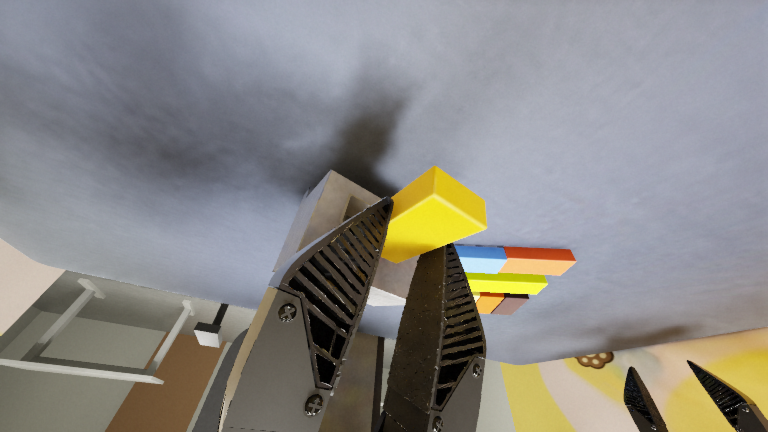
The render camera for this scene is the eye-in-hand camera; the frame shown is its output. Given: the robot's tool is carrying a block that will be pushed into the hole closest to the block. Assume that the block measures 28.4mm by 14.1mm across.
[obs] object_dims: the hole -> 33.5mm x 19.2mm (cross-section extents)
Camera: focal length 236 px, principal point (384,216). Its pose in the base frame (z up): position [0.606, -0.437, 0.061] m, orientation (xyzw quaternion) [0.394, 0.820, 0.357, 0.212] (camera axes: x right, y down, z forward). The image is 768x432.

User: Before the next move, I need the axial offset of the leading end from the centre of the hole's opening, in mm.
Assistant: 13 mm

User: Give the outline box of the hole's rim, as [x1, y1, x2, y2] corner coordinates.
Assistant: [342, 195, 393, 244]

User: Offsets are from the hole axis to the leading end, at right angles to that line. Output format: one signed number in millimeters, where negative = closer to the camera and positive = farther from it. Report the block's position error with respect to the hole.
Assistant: -12

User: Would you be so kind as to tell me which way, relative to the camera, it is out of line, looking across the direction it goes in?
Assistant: Toward the camera

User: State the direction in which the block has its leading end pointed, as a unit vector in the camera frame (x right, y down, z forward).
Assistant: [-0.56, 0.38, 0.74]

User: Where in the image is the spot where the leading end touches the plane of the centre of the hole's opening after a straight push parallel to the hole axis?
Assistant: (365,248)

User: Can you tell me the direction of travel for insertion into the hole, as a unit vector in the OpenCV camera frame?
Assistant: [-0.57, 0.31, 0.76]

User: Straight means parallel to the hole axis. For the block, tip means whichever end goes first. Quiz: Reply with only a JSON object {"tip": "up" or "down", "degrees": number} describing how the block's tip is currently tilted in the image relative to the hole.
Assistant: {"tip": "down", "degrees": 4}

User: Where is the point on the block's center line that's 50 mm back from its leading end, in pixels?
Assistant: (446,205)

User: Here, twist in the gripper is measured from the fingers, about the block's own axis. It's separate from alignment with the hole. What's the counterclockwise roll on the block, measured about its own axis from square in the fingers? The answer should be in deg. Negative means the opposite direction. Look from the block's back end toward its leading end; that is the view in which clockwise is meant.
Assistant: +1

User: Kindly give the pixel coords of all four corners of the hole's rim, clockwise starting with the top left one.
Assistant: (351,195), (393,218), (388,244), (342,221)

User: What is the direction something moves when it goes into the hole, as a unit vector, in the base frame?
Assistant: [0.97, 0.00, -0.23]

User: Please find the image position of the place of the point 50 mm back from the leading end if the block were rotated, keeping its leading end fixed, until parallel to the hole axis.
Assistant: (449,214)

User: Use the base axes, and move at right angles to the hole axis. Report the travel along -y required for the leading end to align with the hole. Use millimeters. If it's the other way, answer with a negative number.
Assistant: +2

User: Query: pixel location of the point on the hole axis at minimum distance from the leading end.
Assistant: (381,213)

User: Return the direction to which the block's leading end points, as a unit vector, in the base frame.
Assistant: [0.99, 0.03, -0.16]

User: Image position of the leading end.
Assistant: (377,243)

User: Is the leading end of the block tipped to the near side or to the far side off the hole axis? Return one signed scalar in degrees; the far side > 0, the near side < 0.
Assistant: -2

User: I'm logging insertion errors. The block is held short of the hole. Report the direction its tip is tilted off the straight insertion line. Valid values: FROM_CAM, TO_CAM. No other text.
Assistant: TO_CAM

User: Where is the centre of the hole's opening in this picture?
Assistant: (369,220)
